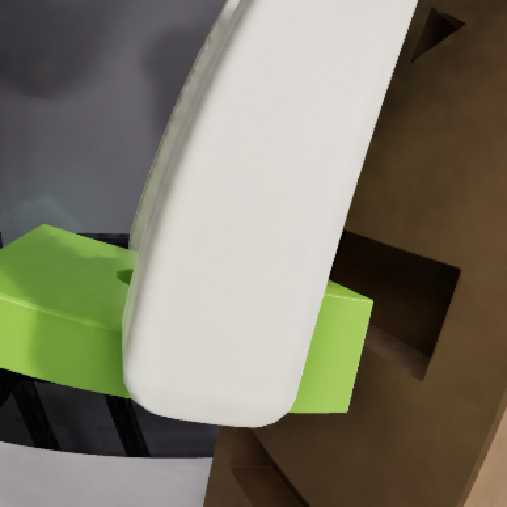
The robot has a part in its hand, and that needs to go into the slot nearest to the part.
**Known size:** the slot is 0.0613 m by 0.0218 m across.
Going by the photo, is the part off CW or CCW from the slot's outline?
It's off 3° CCW.
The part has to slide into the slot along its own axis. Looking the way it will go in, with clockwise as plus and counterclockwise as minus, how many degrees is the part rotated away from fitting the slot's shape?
-3°
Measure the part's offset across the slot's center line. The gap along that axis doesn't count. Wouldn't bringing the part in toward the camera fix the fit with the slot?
Yes
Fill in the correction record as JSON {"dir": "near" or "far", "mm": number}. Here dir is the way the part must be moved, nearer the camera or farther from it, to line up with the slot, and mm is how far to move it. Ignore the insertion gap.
{"dir": "near", "mm": 3}
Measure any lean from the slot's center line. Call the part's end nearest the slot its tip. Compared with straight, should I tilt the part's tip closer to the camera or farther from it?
Farther from the camera.
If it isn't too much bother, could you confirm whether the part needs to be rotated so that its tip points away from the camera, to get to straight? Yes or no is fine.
Yes
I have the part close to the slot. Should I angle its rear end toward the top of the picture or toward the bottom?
Top
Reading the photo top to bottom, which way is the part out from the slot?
Toward the bottom
